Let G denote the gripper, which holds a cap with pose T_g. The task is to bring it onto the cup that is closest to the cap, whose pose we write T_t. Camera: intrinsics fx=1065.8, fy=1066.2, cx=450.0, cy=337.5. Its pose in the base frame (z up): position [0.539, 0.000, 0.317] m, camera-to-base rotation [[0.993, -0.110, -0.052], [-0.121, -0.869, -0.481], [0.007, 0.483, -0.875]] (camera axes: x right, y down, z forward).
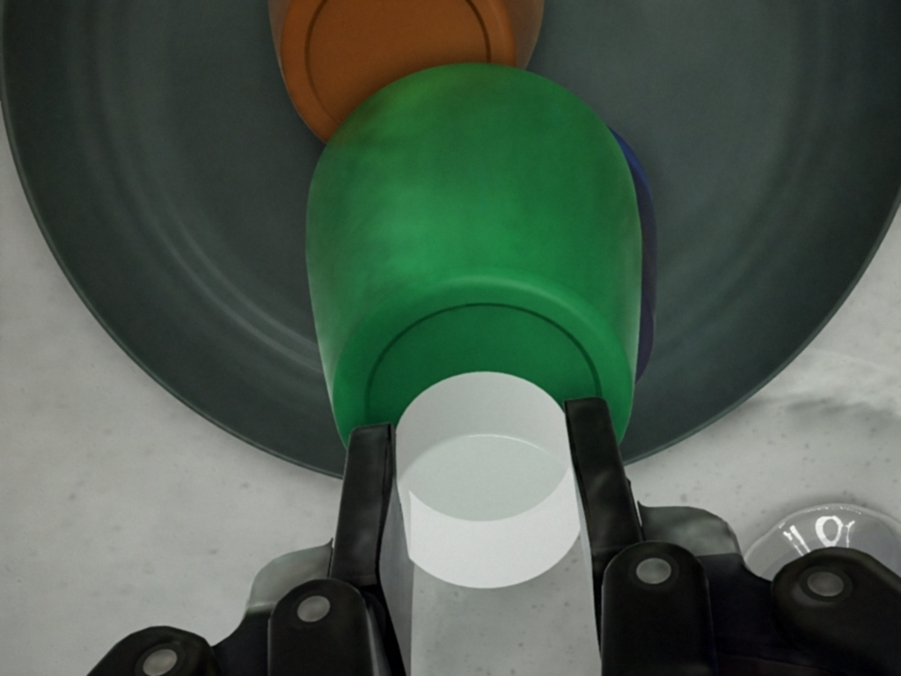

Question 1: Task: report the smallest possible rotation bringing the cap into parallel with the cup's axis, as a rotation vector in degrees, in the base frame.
[1, 0, 0]

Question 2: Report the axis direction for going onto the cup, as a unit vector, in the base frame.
[0.00, 0.00, -1.00]

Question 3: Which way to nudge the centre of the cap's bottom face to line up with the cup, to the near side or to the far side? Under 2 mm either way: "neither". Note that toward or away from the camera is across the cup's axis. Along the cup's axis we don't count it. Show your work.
Leading end at (482, 449), cup at (482, 406)
Gap along the axis ≈ 7.9 mm
Pushed straight on, it lands at (481, 422)
Its miss has a component of 16.6 px to the far side
Scale that way ≈ 4.92 px/mm
Offset = 16.6 / 4.92 = 3.4 mm
Final answer: Near side

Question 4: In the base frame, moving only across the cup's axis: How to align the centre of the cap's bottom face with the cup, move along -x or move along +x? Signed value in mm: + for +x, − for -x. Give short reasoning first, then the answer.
Move right ≈ 0.4 mm, along [1.00, -0.06, 0.00]
Move to the far side ≈ -3.4 mm, along [-0.06, -1.00, 0.00]
x: 0.4 × 1.0 + -3.4 × -0.06 = 0.6 mm
Final answer: +0.6

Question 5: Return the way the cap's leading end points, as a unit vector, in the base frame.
[0.00, -0.02, -1.00]

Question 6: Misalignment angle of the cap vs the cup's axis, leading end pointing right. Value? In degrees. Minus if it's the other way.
0

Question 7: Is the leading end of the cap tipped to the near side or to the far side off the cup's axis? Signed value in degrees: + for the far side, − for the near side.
+1

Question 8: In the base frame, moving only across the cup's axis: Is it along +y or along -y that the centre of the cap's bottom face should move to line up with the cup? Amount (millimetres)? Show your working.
Move right ≈ 0.4 mm, along [1.00, -0.06, 0.00]
Move to the far side ≈ -3.4 mm, along [-0.06, -1.00, 0.00]
y: 0.4 × -0.06 + -3.4 × -1.0 = 3.4 mm
Final answer: +y, 3.4 mm

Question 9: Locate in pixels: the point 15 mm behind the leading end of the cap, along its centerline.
(486, 504)

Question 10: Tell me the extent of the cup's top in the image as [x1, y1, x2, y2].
[331, 269, 634, 525]

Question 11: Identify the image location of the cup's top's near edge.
(474, 269)

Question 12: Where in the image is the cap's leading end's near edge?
(478, 371)

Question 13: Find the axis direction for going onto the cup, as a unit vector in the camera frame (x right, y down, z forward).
[-0.01, -0.48, 0.88]

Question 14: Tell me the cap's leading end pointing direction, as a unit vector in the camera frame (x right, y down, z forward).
[-0.01, -0.47, 0.88]
